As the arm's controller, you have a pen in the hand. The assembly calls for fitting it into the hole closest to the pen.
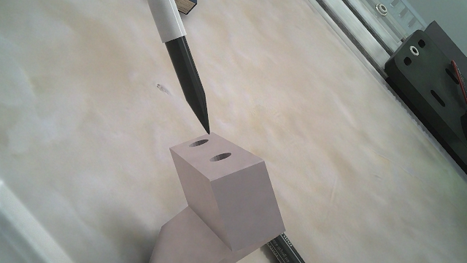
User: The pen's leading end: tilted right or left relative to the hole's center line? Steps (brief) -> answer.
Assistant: Leading end at [209, 134]
50 mm back along its center line: [165, 14]
If it were straight, that would be at [170, 12]
The difference has a component of 5.0 px left
At about 2.6 px/mm, that's 5.0 / 2.6 = 1.9 mm
Its tail end leans asin(1.9 / 50) = 2° that way, so its leading end points right
Answer: Right

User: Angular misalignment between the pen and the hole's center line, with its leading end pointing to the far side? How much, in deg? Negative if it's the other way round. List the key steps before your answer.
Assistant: If it were straight, the pen would be seen about 78° from end-on
It's seen about 82° from end-on
Its tail end leans 82 - 78 = 4° to the far side, so its leading end points to the near side
Answer: -4

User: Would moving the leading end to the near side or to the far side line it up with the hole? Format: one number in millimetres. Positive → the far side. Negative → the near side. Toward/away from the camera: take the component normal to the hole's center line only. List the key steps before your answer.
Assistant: Leading end at [209, 134], hole at [220, 157]
Gap along the axis ≈ 7.8 mm
Pushed straight in, it lands at [215, 152]
Its miss has a component of 5.7 px to the far side
Scale that way ≈ 0.61 px/mm
Offset = 5.7 / 0.61 = 9.3 mm
Answer: -9.3

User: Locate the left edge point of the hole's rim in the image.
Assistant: [209, 160]

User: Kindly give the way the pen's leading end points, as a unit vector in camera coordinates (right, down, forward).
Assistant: [0.33, 0.93, 0.15]

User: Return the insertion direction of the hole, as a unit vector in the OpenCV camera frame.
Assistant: [0.29, 0.93, 0.21]

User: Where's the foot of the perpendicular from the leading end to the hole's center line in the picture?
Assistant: [214, 138]
